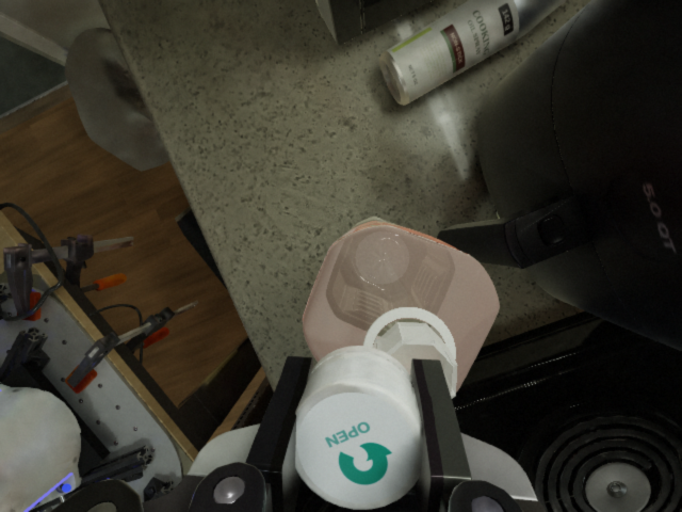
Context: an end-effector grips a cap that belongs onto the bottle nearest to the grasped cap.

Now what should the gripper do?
Move the cap 17 mm right. Then slide it straight on.
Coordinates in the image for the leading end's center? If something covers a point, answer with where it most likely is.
(360,399)
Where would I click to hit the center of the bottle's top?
(416,377)
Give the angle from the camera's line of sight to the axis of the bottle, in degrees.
26 deg
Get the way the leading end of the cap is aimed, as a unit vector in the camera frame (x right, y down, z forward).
[0.07, -0.10, 0.99]
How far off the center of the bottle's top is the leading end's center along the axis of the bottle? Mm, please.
10 mm
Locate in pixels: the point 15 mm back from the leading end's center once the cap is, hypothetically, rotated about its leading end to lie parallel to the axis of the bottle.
(358,431)
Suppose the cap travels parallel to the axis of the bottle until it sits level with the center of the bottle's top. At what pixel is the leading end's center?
(361,383)
